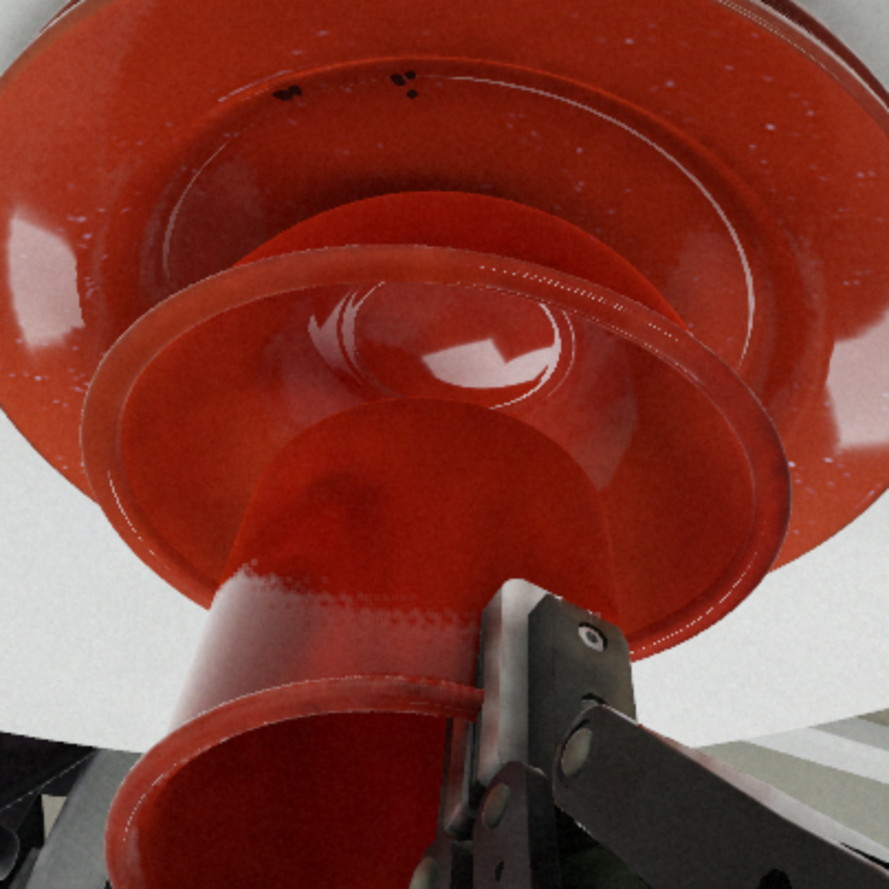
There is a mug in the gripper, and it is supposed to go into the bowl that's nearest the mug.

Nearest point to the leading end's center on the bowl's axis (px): (422, 565)
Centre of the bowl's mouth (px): (429, 514)
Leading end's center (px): (429, 537)
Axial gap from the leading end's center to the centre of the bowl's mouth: 13.8 mm
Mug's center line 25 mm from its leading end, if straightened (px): (414, 640)

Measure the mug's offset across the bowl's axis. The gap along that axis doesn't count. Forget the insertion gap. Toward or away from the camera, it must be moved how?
Away from the camera

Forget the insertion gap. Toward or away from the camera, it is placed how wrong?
Too much toward the camera
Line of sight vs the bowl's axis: 56 deg
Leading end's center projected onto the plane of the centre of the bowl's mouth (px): (436, 486)

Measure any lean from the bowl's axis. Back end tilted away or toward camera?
toward

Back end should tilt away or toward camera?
away
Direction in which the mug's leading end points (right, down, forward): [0.01, -0.53, 0.85]

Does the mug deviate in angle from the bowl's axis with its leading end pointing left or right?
Left
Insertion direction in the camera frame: [0.07, -0.71, 0.70]
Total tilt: 14 deg
